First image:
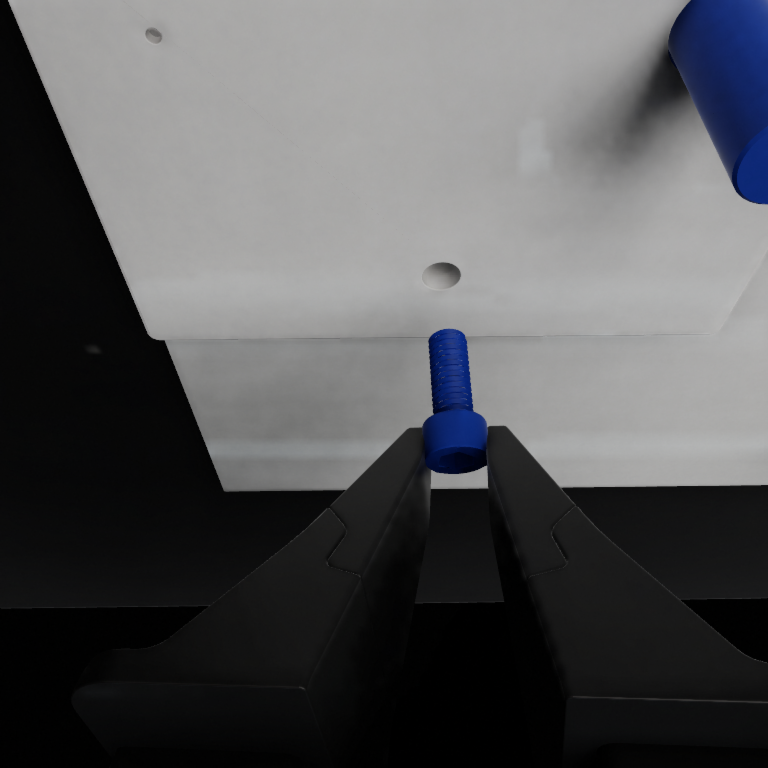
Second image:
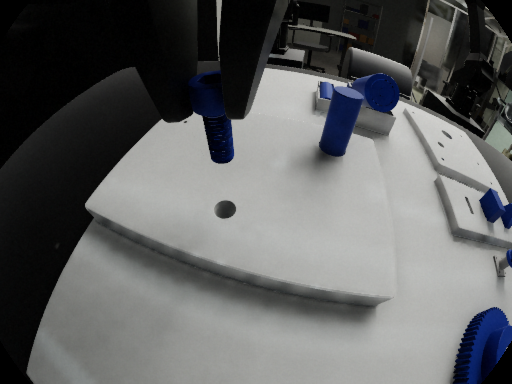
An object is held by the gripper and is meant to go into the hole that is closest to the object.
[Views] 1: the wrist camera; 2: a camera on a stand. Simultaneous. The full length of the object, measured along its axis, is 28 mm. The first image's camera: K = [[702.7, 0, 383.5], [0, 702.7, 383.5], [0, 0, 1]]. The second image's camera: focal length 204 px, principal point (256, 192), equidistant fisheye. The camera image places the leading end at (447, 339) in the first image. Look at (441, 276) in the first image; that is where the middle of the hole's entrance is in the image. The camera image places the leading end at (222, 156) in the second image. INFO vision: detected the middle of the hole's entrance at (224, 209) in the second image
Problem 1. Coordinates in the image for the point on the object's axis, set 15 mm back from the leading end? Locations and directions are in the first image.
(452, 401)

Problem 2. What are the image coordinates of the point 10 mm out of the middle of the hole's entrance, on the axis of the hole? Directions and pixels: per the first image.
(444, 308)

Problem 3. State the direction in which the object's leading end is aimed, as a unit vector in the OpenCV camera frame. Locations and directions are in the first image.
[-0.02, -0.85, 0.52]

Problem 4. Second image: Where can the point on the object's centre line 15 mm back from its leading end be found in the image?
(217, 120)

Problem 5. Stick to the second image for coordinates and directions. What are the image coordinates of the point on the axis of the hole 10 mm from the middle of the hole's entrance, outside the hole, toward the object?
(222, 193)

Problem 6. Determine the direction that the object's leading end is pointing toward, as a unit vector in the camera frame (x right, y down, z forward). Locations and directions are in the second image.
[-0.01, 0.58, 0.82]

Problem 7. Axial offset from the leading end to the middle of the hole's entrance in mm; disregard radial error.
23.7 mm

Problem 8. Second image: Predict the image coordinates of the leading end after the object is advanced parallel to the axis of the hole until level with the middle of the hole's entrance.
(228, 199)

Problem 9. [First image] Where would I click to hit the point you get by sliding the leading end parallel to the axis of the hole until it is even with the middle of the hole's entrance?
(440, 260)

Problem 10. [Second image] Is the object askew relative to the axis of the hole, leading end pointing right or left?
Right

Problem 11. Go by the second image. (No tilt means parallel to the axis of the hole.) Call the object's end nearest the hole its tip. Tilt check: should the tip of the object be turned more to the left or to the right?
left

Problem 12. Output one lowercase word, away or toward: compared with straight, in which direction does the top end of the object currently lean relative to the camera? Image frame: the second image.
toward

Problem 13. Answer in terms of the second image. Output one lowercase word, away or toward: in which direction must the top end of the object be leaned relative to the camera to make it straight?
away

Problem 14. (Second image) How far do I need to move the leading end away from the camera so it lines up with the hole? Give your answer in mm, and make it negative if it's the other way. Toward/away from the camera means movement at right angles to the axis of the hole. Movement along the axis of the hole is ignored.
-4.9

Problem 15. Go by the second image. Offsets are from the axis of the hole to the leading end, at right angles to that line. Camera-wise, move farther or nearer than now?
Nearer

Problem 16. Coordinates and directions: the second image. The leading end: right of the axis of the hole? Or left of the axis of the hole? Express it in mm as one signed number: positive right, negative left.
+2.0

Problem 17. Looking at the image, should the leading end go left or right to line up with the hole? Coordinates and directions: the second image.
Left

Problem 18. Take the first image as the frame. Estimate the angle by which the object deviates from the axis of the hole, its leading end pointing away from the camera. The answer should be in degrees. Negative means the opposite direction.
-4

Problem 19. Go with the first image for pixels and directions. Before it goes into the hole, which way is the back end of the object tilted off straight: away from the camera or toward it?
The back end is tilted 4° away from the camera.
